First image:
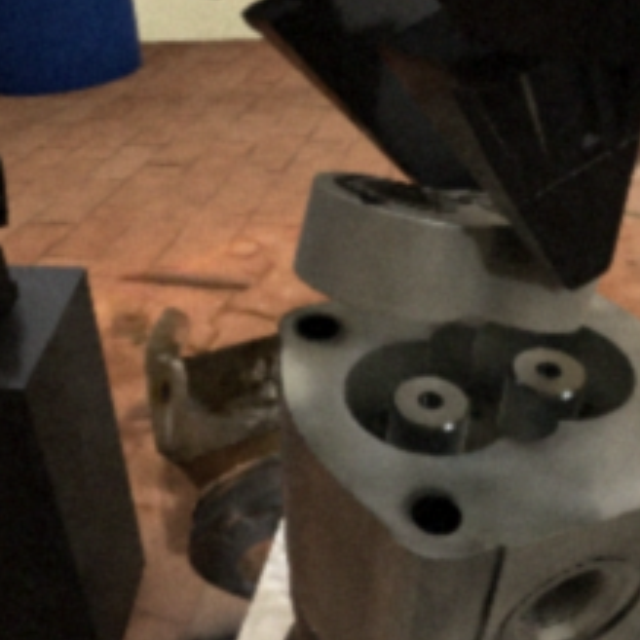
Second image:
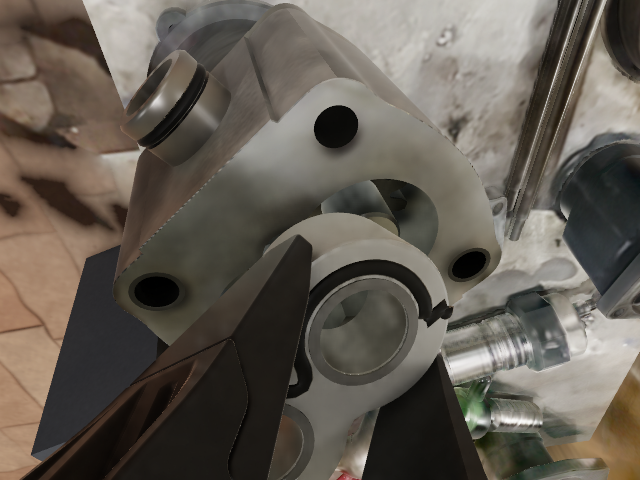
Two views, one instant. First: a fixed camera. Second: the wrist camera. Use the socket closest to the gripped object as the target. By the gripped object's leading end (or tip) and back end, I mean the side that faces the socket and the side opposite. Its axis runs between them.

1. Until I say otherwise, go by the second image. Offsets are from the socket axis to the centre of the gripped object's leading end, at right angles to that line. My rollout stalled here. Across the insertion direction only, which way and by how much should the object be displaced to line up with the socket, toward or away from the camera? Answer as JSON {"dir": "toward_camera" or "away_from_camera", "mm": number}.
{"dir": "away_from_camera", "mm": 3}

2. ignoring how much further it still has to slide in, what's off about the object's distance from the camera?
it's too close

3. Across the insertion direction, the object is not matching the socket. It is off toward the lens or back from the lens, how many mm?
Toward the lens, 3 mm.

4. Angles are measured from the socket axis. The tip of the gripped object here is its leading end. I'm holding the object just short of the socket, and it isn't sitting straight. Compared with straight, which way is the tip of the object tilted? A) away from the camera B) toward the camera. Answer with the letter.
A

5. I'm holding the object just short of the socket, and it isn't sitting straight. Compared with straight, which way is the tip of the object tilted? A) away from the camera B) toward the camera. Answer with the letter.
A

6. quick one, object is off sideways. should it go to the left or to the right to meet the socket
to the right

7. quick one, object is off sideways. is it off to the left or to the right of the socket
to the left

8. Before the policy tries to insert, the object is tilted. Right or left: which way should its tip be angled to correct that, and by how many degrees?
Right, 9.4 degrees

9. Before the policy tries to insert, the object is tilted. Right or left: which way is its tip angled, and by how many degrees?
Left, 9.4 degrees
